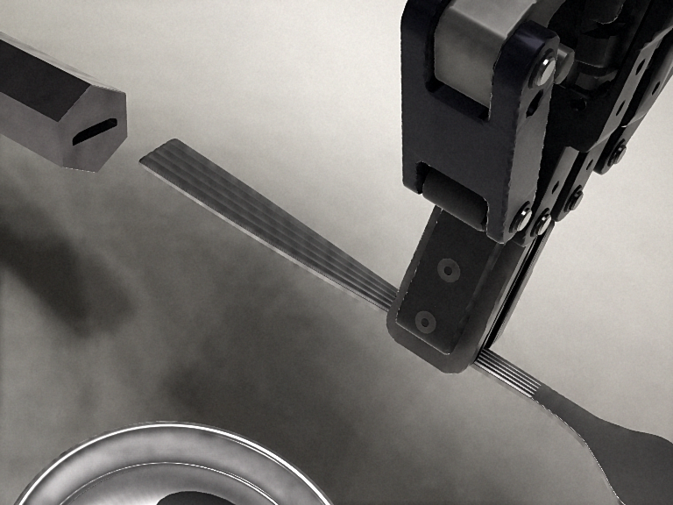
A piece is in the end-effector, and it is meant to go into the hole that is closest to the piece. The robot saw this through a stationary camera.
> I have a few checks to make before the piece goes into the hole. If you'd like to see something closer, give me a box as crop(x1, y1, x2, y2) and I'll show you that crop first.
crop(0, 0, 310, 310)
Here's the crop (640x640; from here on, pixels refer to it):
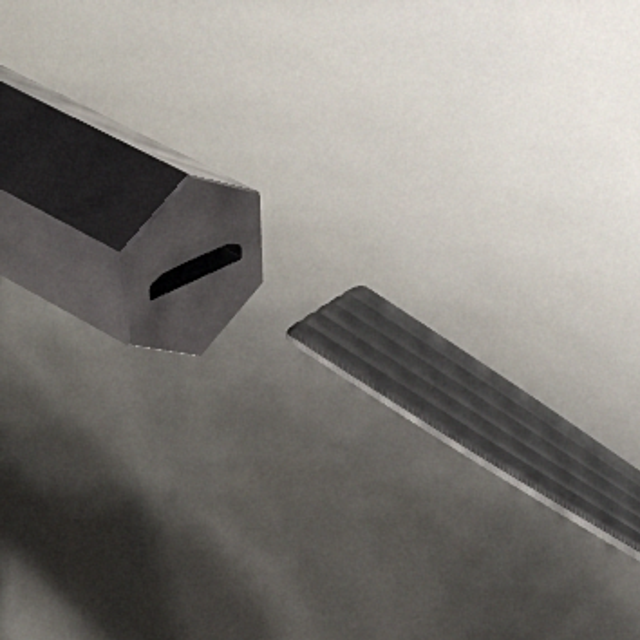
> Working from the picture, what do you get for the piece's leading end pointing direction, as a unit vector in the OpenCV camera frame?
[-0.79, -0.52, 0.32]
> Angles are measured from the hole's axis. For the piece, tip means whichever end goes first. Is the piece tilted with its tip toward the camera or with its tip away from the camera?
It's tilted 10° with its tip toward the camera.
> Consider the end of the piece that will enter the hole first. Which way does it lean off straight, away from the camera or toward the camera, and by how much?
Toward the camera, 10°
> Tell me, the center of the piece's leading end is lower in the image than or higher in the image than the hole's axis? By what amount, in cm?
0.3 cm higher
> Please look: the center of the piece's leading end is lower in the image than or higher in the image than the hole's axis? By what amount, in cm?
0.3 cm higher
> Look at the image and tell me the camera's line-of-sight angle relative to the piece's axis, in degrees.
62
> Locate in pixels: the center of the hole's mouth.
[196, 268]
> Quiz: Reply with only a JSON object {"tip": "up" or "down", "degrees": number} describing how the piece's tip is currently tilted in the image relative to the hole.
{"tip": "up", "degrees": 5}
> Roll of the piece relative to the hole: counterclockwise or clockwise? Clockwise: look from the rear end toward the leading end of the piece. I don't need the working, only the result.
Counterclockwise
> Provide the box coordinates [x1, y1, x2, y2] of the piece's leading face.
[281, 282, 359, 336]
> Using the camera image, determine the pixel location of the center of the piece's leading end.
[321, 307]
